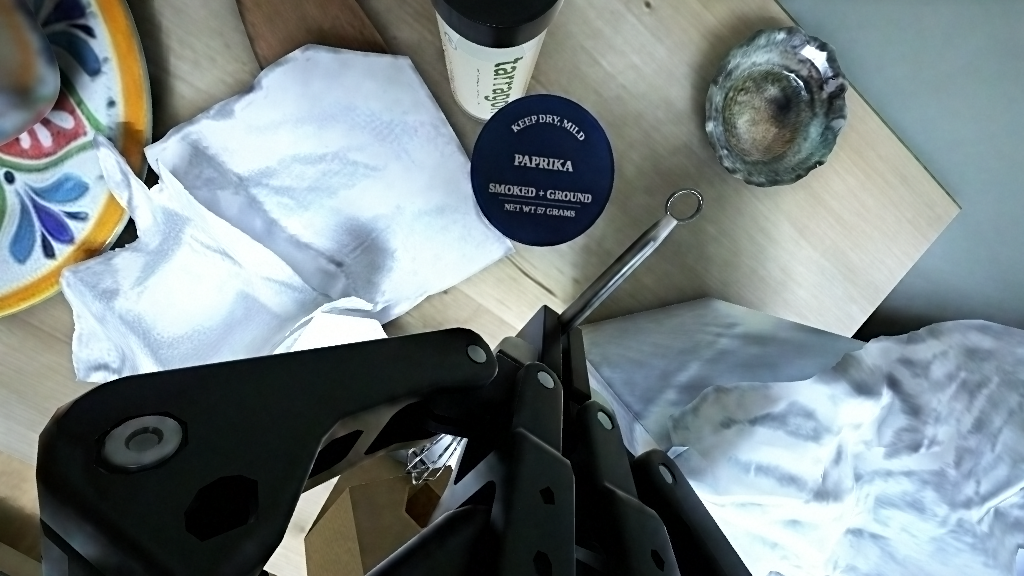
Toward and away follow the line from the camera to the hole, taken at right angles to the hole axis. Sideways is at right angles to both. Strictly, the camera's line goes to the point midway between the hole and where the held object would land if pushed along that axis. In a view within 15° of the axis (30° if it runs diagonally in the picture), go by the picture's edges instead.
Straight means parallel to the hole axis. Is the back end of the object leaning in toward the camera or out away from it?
toward
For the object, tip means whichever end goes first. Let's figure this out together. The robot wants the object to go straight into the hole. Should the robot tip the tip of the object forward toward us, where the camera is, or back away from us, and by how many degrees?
Forward toward us, 9 degrees.
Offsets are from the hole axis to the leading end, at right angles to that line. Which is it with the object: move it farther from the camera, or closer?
Move it closer to the camera, 1.5 mm.
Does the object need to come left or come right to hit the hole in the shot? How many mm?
Right, 14.5 mm
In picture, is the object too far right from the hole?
No
